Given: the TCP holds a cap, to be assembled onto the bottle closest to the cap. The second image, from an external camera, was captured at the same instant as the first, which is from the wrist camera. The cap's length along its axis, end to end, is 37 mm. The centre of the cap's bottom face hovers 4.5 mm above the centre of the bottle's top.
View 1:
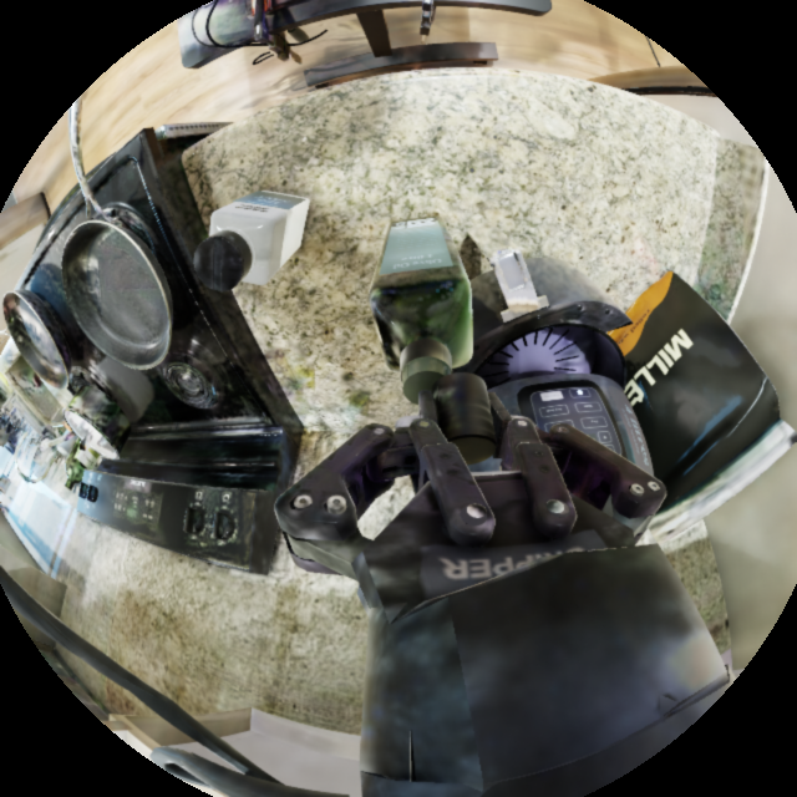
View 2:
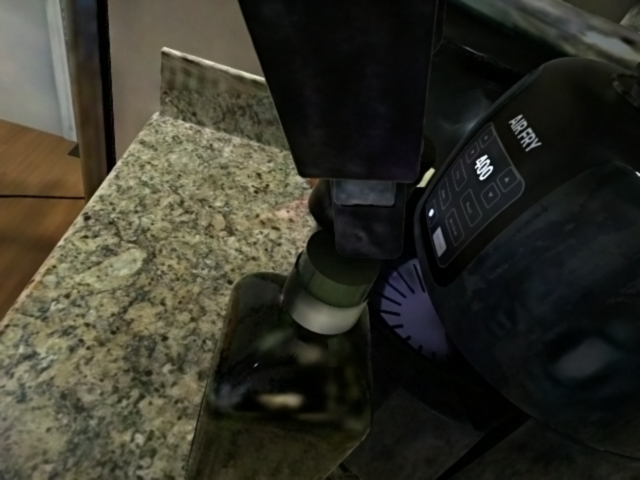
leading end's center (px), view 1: (458, 391)
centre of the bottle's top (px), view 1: (427, 389)
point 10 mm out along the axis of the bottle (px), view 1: (427, 402)
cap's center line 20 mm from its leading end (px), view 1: (462, 422)
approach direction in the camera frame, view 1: [0.04, -0.72, 0.69]
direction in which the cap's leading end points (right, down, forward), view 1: [0.02, -0.79, 0.61]
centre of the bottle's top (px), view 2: (343, 255)
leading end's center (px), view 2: (345, 214)
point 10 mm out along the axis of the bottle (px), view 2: (353, 235)
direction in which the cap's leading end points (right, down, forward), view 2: [-0.39, 0.66, 0.64]
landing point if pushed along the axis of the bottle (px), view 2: (342, 222)
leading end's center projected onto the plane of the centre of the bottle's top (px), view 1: (457, 385)

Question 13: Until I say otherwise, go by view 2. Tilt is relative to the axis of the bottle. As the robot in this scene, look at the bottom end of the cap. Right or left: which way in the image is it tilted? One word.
left

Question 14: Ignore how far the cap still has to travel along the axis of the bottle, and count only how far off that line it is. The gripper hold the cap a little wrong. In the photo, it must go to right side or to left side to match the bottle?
Right side

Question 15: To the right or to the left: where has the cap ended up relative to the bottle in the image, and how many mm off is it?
To the left, 5.7 mm

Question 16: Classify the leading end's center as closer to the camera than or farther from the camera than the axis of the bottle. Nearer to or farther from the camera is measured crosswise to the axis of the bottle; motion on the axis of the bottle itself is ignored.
farther

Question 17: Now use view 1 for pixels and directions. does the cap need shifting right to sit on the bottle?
no

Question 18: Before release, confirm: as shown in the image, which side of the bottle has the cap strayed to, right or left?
Right

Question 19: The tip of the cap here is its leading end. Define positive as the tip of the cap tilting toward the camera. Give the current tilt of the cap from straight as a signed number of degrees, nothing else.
6.4

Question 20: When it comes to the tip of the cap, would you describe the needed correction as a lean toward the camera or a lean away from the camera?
Away
